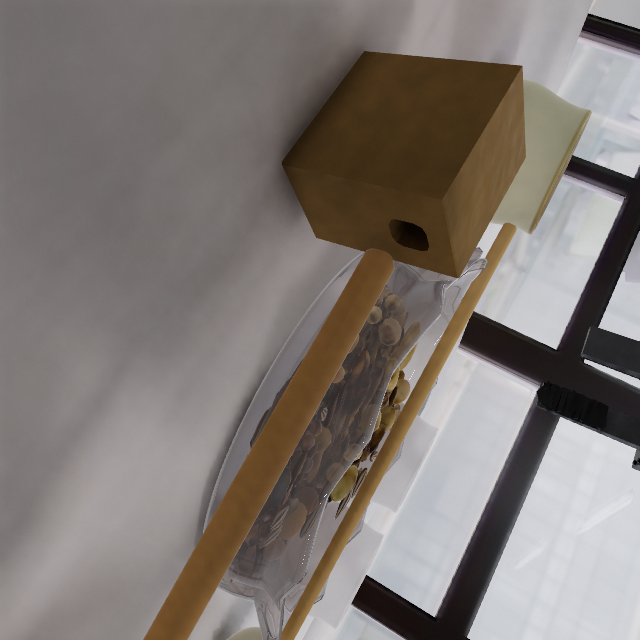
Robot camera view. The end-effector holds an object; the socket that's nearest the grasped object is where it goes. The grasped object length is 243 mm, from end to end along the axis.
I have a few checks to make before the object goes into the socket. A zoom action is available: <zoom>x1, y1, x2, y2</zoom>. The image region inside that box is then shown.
<zoom>270, 140, 460, 330</zoom>
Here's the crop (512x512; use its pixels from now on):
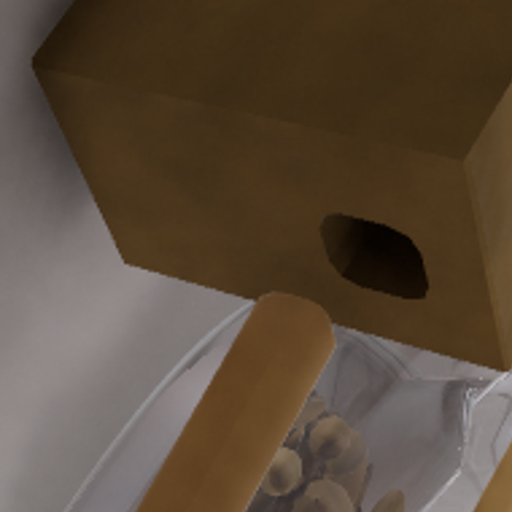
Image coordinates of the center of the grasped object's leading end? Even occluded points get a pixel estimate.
(302, 314)
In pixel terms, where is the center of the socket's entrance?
(373, 257)
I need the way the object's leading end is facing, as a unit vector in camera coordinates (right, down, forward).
[0.48, -0.82, 0.31]
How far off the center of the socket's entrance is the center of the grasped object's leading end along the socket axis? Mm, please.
10 mm
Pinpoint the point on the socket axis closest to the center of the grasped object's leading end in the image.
(323, 339)
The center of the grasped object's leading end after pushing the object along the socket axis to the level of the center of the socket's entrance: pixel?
(353, 232)
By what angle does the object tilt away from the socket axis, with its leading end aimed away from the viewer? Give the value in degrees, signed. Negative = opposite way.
-1.7
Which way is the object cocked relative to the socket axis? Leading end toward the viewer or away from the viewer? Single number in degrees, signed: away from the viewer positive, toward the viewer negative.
-1.7
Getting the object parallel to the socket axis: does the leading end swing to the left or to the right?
right
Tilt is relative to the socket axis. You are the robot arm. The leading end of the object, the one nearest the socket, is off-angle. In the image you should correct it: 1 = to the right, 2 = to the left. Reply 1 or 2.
1
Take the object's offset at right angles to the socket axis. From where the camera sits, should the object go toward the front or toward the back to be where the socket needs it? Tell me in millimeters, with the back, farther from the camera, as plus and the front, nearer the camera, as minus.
+2 mm
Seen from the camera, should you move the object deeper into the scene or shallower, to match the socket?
Deeper
